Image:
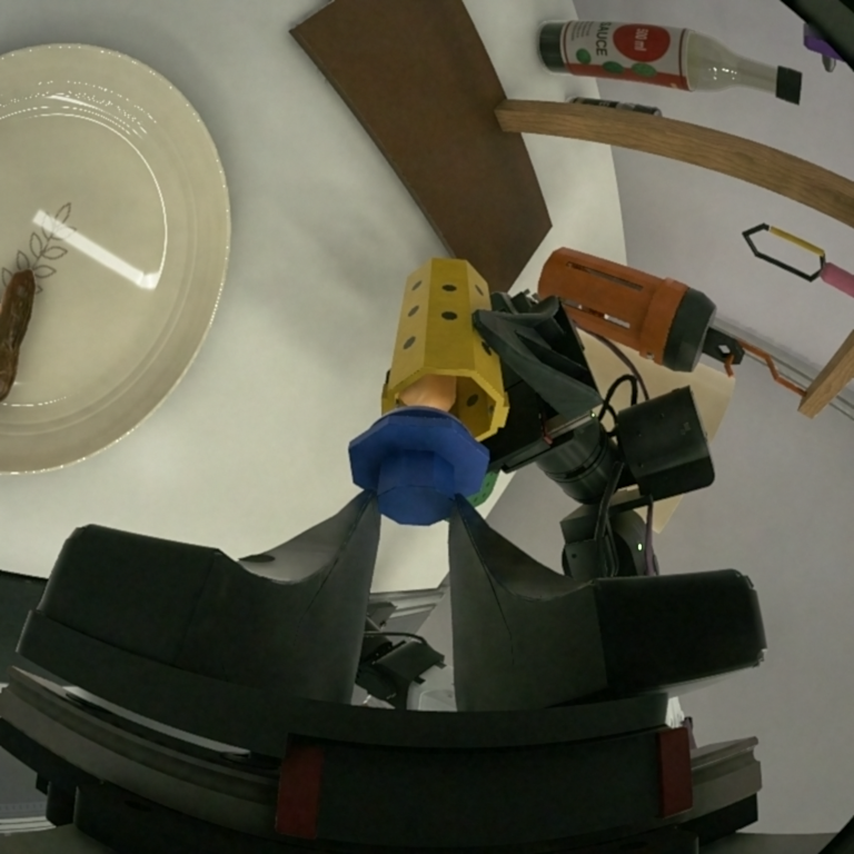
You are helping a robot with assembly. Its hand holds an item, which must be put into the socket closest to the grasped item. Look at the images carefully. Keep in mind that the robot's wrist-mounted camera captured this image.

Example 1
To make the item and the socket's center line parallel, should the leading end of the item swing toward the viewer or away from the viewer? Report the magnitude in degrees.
0°

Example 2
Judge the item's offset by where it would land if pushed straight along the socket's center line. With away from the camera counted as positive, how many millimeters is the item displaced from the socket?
-6 mm

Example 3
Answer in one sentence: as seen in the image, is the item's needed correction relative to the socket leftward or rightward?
Its needed correction is rightward.

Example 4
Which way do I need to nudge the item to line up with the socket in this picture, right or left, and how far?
Right, 9 mm

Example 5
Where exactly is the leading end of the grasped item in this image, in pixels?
[419, 439]

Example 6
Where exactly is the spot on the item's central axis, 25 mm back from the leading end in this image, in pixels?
[415, 497]

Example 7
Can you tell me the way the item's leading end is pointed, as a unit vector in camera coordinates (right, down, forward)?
[0.04, -0.73, 0.68]

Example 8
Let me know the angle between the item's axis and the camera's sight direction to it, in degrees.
49°

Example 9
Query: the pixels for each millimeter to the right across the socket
2.5

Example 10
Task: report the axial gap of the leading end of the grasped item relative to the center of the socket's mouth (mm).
20 mm

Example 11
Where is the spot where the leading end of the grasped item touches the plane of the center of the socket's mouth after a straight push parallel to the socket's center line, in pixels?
[422, 402]
